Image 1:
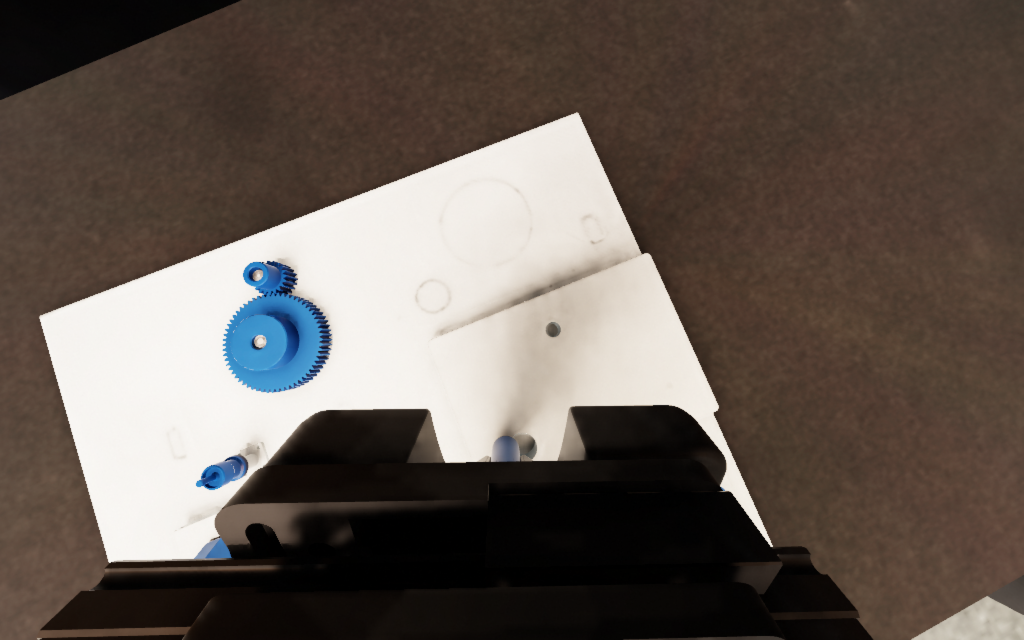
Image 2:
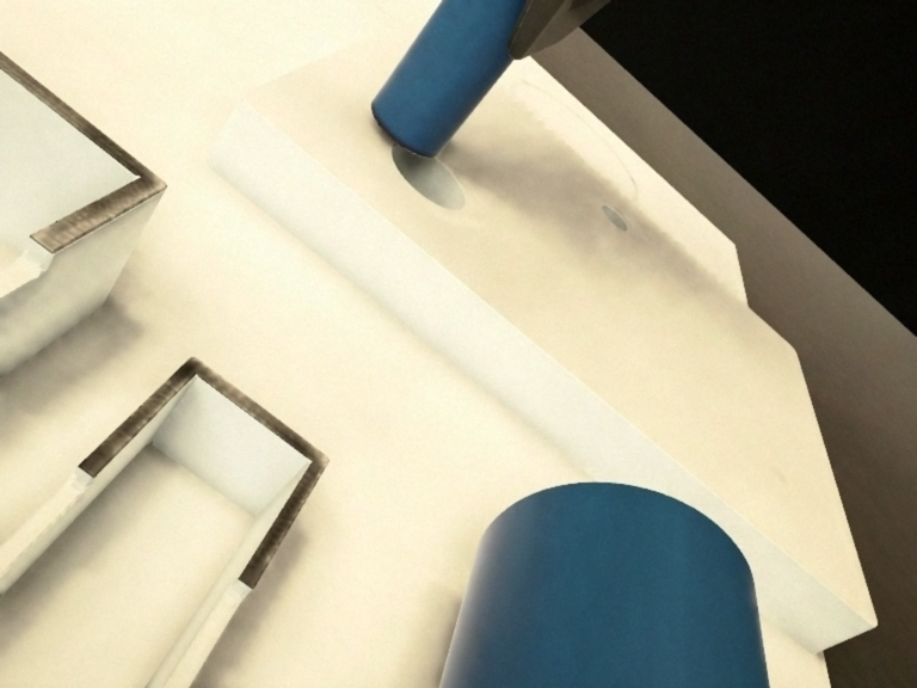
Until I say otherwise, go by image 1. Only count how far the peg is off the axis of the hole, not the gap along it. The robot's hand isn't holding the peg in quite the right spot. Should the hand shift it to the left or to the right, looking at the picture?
It should shift it to the right.
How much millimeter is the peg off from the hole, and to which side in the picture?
10 mm to the left
